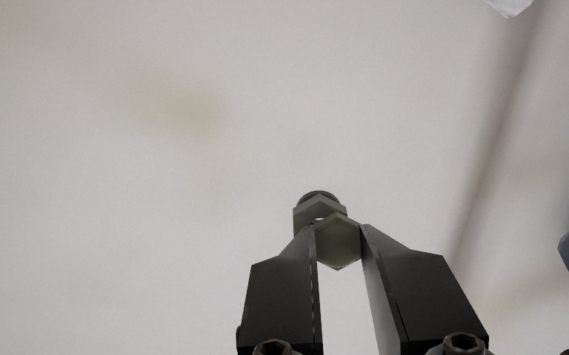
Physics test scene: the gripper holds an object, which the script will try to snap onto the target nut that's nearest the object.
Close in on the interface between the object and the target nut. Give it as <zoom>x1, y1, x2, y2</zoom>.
<zoom>260, 140, 410, 290</zoom>
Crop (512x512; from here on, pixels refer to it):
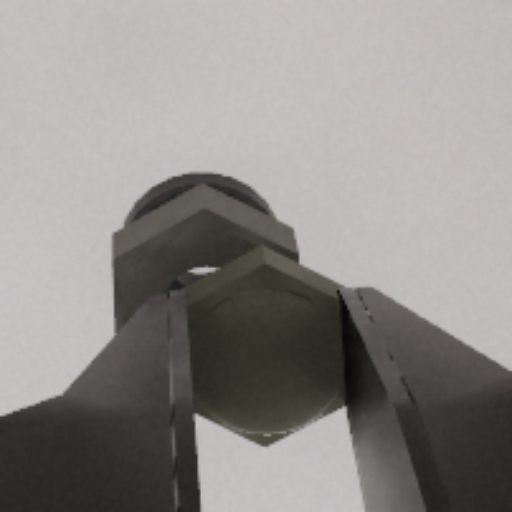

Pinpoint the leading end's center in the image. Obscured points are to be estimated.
x=261, y=332

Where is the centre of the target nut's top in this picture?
x=207, y=309

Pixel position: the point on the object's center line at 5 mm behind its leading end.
x=266, y=363

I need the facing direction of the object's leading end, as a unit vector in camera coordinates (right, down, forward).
[0.02, -0.35, 0.94]

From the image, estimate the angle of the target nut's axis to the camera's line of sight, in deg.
26°

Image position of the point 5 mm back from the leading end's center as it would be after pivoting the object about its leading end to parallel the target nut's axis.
x=266, y=364

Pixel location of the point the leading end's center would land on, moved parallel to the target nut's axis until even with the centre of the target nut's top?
x=259, y=321

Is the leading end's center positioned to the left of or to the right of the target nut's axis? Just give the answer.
Right

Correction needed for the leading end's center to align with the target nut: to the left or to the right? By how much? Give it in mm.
Left, 3.7 mm

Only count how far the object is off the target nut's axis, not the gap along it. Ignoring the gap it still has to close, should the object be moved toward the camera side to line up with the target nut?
Yes

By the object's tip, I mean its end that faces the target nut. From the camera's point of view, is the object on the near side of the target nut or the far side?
The far side.

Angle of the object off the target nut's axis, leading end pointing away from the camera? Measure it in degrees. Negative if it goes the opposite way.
0
